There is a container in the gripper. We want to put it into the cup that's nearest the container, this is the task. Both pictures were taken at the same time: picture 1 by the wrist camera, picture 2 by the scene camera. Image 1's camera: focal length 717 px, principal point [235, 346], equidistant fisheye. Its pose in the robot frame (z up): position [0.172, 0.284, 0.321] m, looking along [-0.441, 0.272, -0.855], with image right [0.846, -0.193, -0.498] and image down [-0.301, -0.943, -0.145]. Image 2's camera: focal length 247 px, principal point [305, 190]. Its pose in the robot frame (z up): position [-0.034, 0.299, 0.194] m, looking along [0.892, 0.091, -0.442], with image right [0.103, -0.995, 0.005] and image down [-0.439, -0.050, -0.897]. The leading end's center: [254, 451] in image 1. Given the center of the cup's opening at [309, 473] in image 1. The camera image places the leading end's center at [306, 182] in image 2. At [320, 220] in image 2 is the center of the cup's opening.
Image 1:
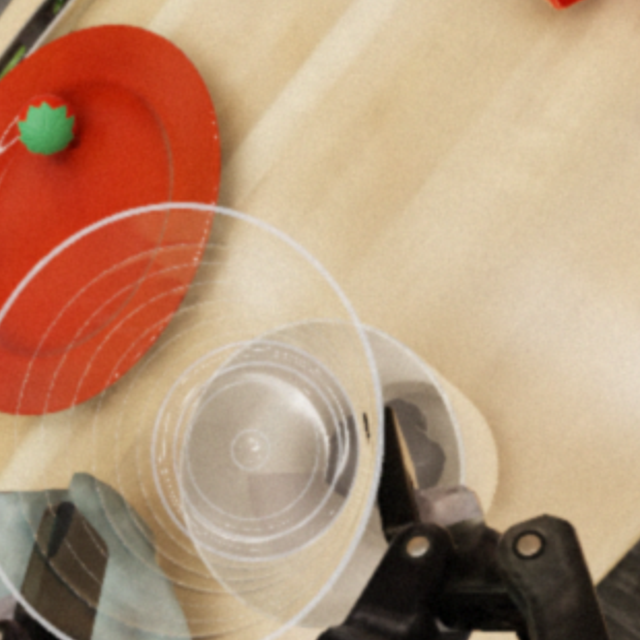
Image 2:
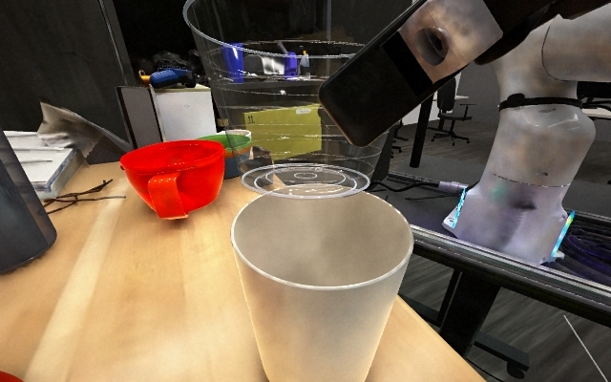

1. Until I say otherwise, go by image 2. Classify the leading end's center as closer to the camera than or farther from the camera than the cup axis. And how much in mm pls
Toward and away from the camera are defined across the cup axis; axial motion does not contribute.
closer, 3.7 mm
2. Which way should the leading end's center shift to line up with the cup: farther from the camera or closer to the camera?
farther
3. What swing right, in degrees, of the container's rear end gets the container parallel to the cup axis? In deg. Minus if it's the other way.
0
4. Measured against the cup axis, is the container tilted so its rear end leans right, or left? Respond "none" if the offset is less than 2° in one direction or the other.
none
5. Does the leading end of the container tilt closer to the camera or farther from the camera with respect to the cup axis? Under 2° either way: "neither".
closer
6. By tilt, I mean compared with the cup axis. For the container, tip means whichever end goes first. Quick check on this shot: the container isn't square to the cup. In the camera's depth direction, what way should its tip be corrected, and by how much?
Away from the camera, 9°
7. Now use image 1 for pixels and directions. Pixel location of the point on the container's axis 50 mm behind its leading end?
[176, 437]
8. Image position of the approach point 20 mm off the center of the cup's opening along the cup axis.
[280, 474]
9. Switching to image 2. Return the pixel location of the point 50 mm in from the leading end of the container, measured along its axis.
[307, 74]
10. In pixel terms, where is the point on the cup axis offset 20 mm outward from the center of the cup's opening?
[321, 188]
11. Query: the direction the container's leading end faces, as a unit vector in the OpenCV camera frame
[-0.01, 0.95, 0.30]
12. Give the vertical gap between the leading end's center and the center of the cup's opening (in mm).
24.8 mm
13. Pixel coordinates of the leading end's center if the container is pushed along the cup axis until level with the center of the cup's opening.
[305, 223]
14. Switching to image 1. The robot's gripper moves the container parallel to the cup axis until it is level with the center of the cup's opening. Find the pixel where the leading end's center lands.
[292, 452]
